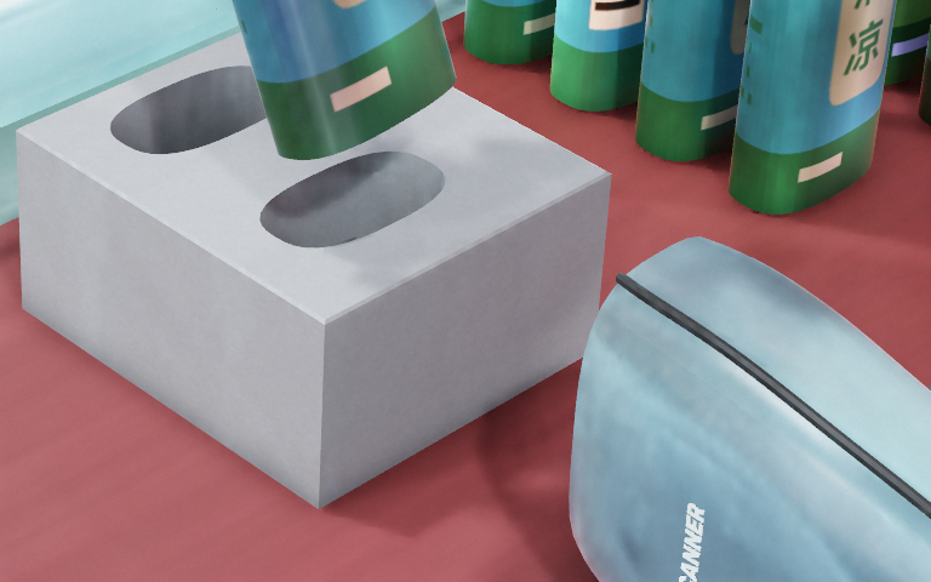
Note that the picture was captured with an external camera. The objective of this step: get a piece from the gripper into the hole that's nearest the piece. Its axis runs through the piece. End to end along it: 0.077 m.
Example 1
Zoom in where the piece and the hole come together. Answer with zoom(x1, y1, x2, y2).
zoom(90, 0, 530, 440)
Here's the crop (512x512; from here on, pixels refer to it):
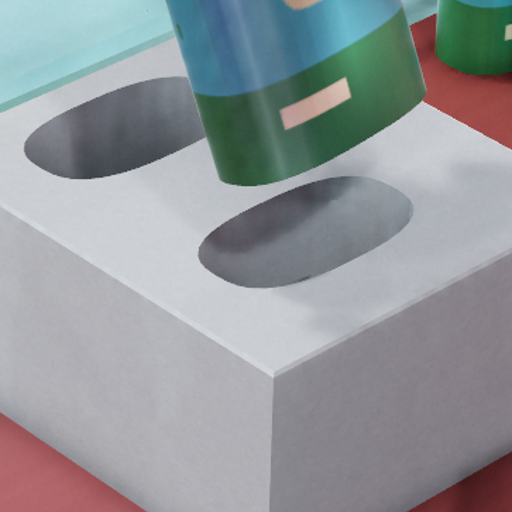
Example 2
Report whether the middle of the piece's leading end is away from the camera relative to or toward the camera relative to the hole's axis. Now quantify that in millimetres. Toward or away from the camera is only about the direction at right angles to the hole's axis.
toward, 1.9 mm
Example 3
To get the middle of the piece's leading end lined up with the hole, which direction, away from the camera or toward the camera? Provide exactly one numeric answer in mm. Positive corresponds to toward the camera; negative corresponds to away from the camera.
-1.9
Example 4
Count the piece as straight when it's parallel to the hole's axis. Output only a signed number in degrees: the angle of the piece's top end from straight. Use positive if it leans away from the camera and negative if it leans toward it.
10.5
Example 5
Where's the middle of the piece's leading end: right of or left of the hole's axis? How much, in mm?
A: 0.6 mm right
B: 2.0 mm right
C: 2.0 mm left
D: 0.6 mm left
B
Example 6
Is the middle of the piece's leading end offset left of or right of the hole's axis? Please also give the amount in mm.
right, 2.0 mm
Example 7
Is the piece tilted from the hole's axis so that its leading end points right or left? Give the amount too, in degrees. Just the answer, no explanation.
right, 17.3 deg
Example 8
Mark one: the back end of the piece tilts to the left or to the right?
left
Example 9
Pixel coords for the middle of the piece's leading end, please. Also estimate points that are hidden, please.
(323, 132)
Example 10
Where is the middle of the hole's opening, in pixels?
(307, 230)
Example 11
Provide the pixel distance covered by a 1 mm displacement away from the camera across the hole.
3.3
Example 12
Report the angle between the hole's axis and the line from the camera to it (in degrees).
57.2 deg
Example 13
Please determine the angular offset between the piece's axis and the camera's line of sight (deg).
70.3 deg
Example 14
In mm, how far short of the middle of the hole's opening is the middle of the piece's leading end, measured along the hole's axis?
19.7 mm
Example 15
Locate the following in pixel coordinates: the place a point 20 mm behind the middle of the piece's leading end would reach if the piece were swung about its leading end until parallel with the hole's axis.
(328, 22)
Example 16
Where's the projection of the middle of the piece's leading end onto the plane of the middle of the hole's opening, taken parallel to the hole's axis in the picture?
(319, 237)
